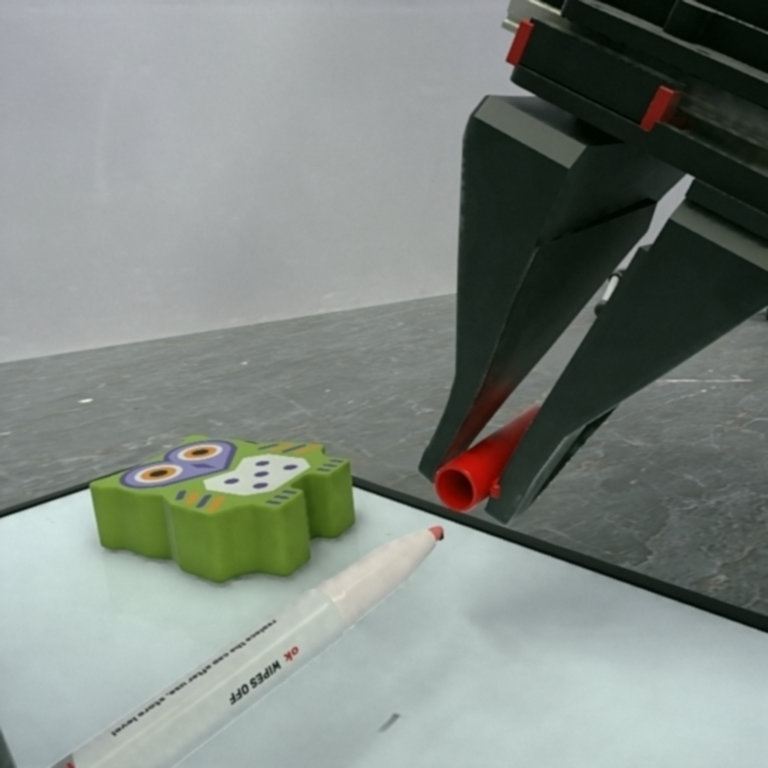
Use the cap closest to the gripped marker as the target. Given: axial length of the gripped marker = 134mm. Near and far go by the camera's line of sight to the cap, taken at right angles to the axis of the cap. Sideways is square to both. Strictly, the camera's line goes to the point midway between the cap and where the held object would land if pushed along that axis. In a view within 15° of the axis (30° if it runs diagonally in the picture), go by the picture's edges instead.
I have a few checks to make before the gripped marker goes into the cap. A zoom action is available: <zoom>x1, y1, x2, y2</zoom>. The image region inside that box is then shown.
<zoom>340, 400, 540, 600</zoom>
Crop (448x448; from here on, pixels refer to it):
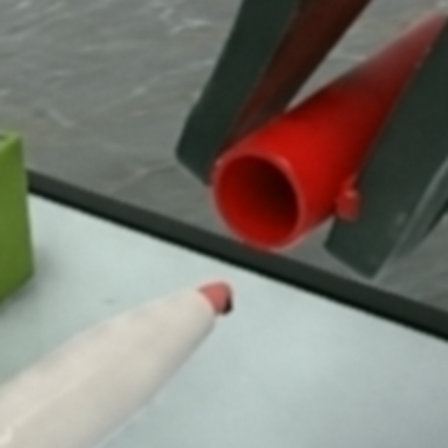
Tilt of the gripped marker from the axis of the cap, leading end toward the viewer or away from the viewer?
Toward
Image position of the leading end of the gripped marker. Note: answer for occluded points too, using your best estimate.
[228, 289]
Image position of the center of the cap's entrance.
[258, 199]
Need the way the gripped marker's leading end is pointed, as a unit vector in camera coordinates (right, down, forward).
[0.67, -0.33, 0.67]
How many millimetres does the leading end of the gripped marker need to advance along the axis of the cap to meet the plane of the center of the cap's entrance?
10.2 mm
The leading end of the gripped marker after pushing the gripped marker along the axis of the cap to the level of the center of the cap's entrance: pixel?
[288, 243]
